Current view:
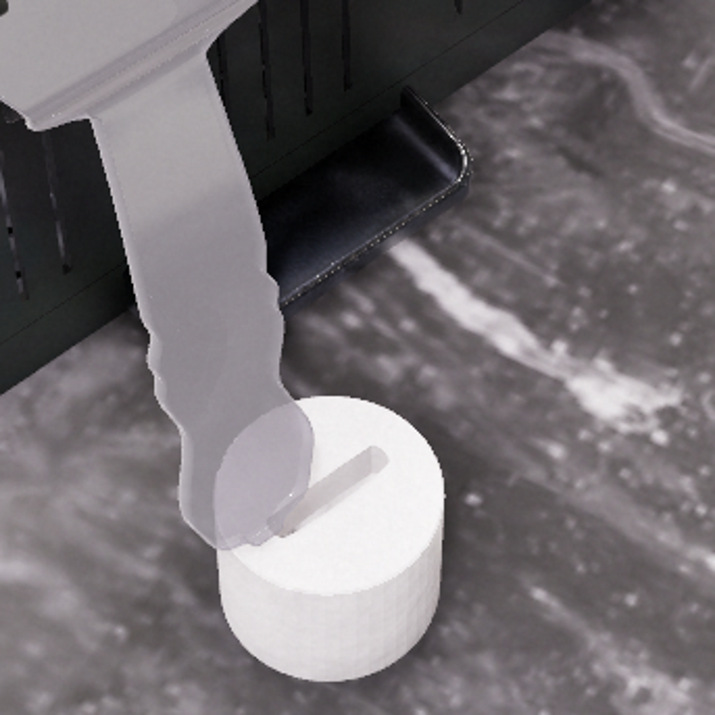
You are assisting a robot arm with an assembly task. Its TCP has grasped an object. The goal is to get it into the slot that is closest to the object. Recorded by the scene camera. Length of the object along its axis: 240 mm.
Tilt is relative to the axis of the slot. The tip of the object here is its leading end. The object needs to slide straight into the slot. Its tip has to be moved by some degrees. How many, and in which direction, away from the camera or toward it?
10 degrees, away from the camera.

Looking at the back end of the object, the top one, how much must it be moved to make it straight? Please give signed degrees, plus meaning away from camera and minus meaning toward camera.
-10°

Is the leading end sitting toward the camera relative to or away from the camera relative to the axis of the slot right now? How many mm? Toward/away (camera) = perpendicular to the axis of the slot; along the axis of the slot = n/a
Toward, 9.3 mm

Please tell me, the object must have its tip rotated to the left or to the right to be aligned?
To the left.
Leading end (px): x=266, y=537
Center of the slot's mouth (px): x=329, y=491
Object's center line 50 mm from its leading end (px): x=220, y=347
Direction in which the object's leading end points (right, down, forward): [0.06, 0.70, 0.71]
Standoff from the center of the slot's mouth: 0.8 mm
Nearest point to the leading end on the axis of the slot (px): x=329, y=489
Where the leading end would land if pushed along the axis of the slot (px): x=266, y=539
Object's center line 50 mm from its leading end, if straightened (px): x=258, y=387
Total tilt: 12°
